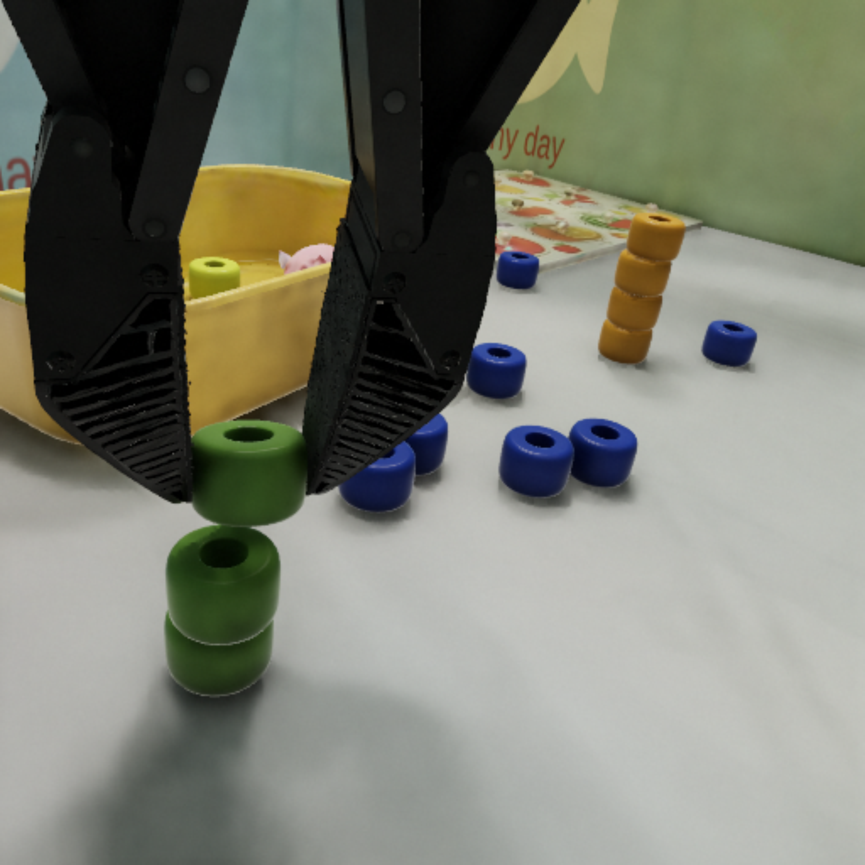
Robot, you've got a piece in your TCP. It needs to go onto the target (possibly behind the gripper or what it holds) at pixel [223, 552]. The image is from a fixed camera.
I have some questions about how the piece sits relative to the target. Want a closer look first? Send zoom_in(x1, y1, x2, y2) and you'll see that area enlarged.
zoom_in(110, 340, 390, 620)
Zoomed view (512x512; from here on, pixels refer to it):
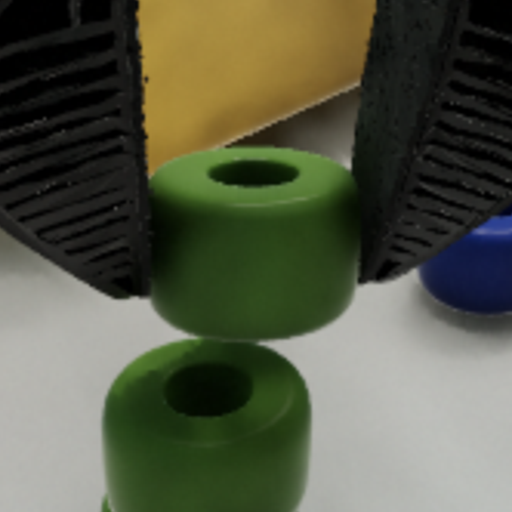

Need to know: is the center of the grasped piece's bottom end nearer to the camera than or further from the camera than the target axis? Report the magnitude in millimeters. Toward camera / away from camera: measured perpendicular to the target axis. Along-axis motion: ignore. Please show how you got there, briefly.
Leading end at (253, 306), target at (208, 388)
Gap along the axis ≈ 10.6 mm
Pushed straight on, it lands at (252, 369)
Its miss has a component of 17.3 px further from the camera
Scale that way ≈ 4.48 px/mm
Offset = 17.3 / 4.48 = 3.9 mm
=> 3.9 mm further

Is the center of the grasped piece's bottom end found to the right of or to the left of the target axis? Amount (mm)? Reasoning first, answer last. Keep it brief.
Leading end at (253, 306), target at (208, 388)
Gap along the axis ≈ 10.6 mm
Pushed straight on, it lands at (252, 369)
Its miss has a component of 44.6 px to the right
Scale that way ≈ 7.51 px/mm
Offset = 44.6 / 7.51 = 5.9 mm
=> 5.9 mm right

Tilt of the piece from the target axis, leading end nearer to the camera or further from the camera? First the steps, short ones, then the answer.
If it were straight, the piece would be seen about 55° from end-on
It's seen about 67° from end-on
Its top leans 67 - 55 = 12° further from the camera, so its leading end points nearer to the camera
=> nearer

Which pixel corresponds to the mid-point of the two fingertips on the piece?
(250, 274)

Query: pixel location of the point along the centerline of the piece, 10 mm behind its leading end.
(253, 237)

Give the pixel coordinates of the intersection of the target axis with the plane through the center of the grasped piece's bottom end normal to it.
(207, 324)

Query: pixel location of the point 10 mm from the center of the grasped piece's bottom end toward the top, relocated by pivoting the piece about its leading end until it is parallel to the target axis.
(253, 244)
